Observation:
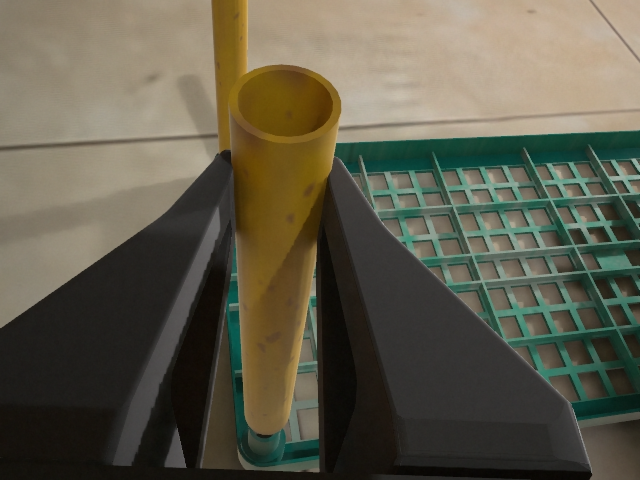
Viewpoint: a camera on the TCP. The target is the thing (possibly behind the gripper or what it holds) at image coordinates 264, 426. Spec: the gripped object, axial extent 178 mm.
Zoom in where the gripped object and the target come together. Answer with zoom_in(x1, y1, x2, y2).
zoom_in(140, 310, 310, 480)
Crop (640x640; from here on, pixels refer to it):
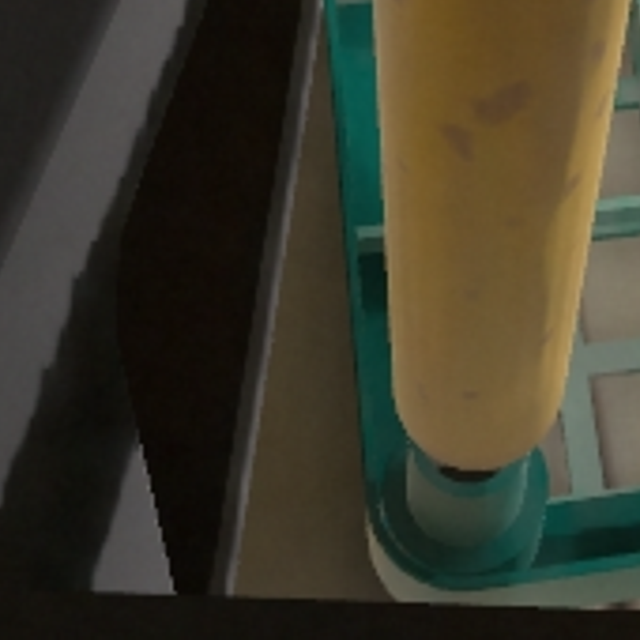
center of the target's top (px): (470, 437)
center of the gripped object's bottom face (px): (479, 383)
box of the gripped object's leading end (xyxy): [393, 300, 563, 470]
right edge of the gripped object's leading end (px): (563, 390)
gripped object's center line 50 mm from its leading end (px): (488, 226)
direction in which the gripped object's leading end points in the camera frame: [-0.10, 0.55, 0.83]
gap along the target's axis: 3.5 cm
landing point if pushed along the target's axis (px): (470, 473)
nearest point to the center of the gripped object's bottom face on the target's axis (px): (479, 344)
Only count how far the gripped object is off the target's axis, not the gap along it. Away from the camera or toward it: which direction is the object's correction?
Away from the camera.
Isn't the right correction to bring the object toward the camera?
No
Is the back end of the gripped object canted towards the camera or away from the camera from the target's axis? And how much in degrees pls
towards, 2 deg
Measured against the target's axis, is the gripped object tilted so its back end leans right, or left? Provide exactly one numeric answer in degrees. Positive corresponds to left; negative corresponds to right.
1
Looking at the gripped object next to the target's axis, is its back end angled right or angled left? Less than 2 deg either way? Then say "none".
none
